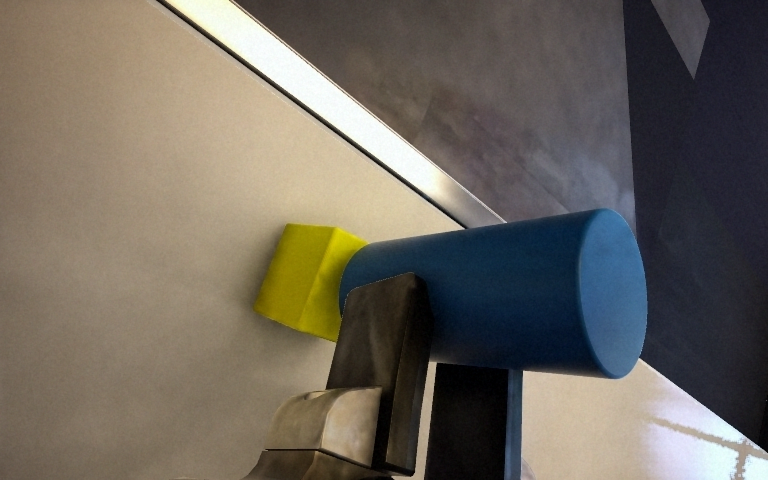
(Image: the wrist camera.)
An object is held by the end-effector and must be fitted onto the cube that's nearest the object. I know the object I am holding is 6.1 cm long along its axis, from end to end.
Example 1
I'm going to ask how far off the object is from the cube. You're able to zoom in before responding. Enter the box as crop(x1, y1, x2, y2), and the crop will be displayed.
crop(200, 20, 660, 480)
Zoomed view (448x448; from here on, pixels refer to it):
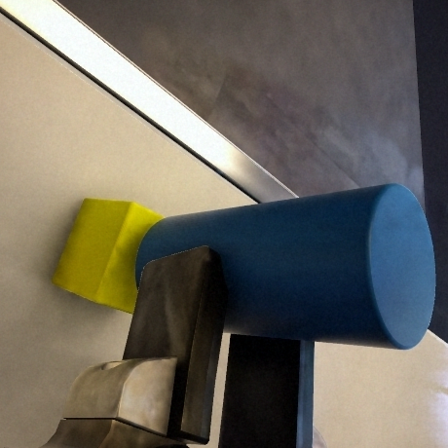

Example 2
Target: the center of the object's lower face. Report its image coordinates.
(177,270)

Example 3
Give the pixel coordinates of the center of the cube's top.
(154,267)

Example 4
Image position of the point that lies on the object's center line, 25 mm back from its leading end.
(251,270)

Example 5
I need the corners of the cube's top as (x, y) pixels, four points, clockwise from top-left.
(132,199), (205,236), (174,328), (94,302)

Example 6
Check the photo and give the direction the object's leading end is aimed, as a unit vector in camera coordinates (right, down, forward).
[-0.69, 0.09, 0.71]

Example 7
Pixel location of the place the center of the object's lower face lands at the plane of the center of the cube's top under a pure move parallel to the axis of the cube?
(164,267)

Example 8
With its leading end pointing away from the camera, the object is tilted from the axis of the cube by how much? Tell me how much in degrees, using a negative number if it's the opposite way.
-3

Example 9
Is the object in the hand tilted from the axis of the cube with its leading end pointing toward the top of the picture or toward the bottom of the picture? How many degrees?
10° down

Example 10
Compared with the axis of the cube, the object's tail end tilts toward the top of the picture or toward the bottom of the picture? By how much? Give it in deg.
10° up

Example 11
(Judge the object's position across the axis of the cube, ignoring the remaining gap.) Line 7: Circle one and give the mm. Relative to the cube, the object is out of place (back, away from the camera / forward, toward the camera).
Back, away from the camera, 3.5 mm

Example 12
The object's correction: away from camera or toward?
Toward the camera.
